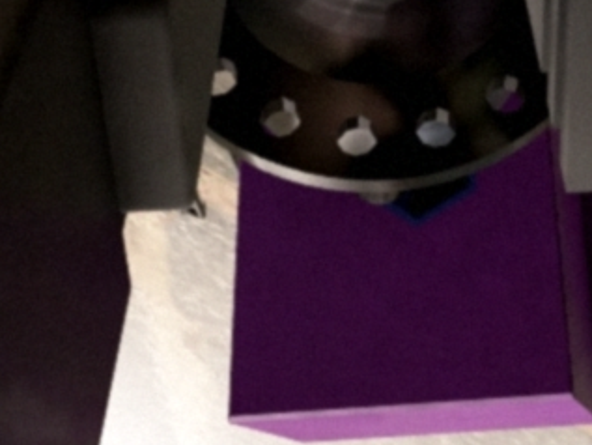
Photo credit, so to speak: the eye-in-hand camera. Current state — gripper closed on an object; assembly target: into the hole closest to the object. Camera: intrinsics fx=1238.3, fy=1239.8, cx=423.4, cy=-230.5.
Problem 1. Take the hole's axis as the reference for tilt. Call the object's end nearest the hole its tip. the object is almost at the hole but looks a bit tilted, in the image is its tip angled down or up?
its tip is angled down.
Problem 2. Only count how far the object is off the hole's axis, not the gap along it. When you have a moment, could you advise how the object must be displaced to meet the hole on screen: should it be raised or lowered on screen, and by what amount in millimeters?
Raised, 5 mm
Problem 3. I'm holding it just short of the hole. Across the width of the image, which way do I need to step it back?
To the right.
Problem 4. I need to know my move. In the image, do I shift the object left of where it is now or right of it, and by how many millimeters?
Right of it, 3 mm
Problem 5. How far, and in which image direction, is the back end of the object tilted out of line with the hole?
14.3° to the right
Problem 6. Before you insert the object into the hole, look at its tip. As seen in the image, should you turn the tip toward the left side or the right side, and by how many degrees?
The right side, 14.3 degrees
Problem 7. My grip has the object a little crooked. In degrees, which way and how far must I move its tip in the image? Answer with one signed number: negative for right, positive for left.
-14.3°
